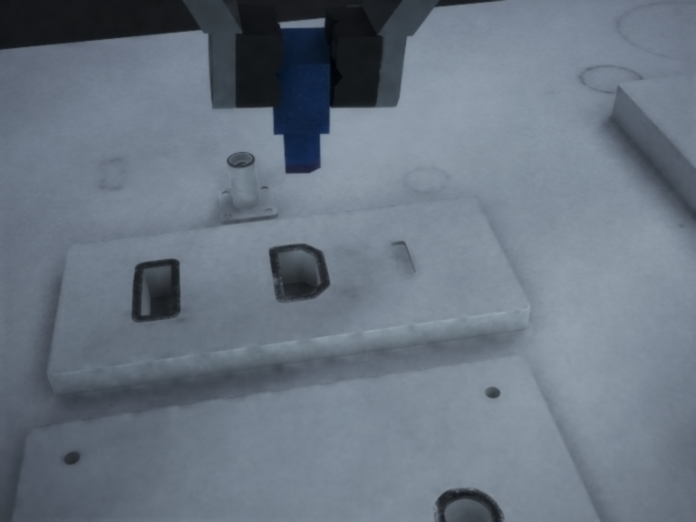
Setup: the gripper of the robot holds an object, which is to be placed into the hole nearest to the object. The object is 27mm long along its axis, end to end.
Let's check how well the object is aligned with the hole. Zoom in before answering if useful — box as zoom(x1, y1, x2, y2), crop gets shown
zoom(100, 0, 490, 390)
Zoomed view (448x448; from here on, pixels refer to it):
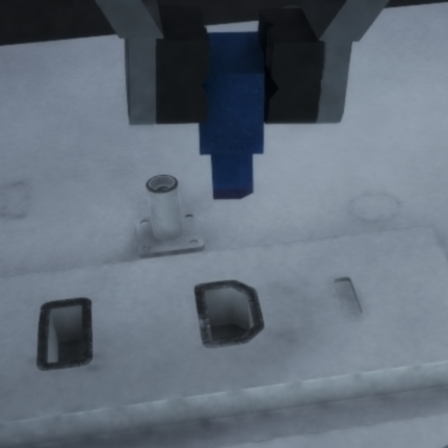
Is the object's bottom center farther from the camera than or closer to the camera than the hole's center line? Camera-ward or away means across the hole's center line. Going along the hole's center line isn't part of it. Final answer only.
farther
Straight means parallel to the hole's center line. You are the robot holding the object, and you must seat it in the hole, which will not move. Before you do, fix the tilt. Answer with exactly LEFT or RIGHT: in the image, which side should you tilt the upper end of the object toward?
LEFT
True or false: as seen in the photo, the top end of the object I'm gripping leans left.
False
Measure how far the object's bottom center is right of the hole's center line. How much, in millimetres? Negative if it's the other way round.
3
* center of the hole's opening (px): (229, 311)
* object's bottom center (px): (233, 178)
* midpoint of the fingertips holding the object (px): (231, 117)
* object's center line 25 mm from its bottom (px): (228, 63)
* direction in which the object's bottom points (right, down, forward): [0.01, 0.80, 0.60]
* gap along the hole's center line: 34 mm
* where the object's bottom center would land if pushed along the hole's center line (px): (243, 303)
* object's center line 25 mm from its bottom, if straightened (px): (225, 65)
